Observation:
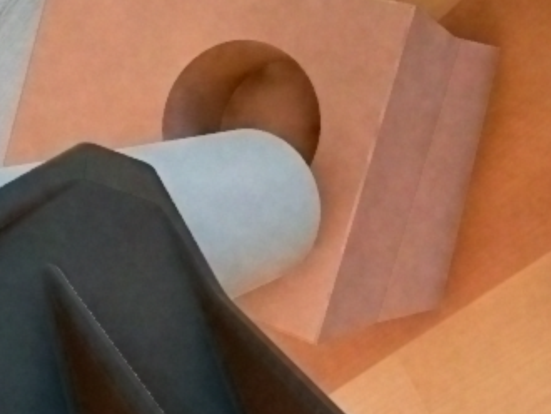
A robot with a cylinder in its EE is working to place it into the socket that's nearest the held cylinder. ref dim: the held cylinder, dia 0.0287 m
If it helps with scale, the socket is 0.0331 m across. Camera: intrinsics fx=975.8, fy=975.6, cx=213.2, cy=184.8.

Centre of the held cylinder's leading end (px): (250, 205)
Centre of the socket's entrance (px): (238, 125)
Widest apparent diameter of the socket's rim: 173 px
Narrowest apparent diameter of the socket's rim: 157 px
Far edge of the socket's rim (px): (162, 118)
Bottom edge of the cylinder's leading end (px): (248, 279)
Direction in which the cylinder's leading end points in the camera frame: [0.51, -0.13, 0.85]
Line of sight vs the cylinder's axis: 30°
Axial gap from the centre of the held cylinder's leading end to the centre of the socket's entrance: 2.8 mm
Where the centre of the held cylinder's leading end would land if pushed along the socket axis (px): (256, 205)
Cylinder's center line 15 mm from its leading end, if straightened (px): (217, 204)

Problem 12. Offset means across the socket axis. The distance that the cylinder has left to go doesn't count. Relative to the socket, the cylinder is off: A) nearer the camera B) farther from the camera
A

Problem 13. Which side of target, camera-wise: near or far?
Near.

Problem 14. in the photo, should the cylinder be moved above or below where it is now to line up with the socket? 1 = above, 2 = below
1

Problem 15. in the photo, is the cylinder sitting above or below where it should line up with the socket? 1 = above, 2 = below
2

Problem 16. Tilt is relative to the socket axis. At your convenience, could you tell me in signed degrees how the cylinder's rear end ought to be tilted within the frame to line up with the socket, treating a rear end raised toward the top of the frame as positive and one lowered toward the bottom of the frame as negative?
+9°

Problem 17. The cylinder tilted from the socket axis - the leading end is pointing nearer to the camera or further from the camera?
Nearer

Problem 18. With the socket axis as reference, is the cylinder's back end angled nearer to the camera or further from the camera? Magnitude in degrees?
5° further
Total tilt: 11°
